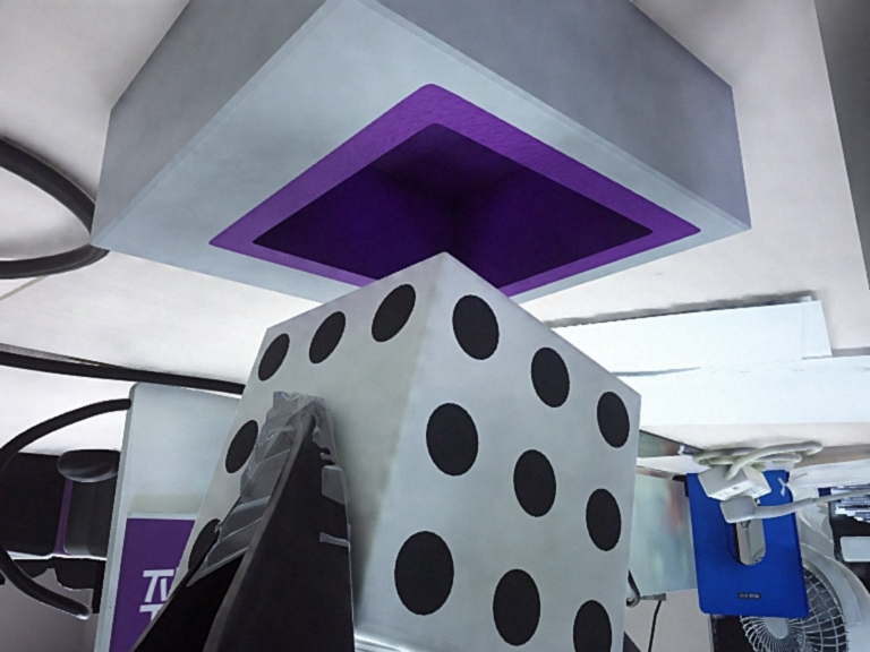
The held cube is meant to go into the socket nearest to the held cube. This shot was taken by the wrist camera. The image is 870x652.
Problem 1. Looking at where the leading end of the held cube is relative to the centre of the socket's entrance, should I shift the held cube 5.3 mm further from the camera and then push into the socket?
No. That move goes the wrong way. Tilt the held cube's tail end 12° to the right and 12° further from the camera, pivoting on its leading end. Move the held cube 5.3 mm nearer to the camera. Then guide it straight in.
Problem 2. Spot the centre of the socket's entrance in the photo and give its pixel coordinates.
(448, 237)
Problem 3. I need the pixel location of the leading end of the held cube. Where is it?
(448, 358)
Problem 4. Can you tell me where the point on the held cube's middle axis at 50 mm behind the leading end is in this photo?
(391, 611)
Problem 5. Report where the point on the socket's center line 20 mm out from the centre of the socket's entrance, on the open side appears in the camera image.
(449, 328)
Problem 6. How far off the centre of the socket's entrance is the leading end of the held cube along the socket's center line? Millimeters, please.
25.0 mm
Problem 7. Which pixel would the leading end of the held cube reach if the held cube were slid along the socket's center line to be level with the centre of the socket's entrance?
(448, 247)
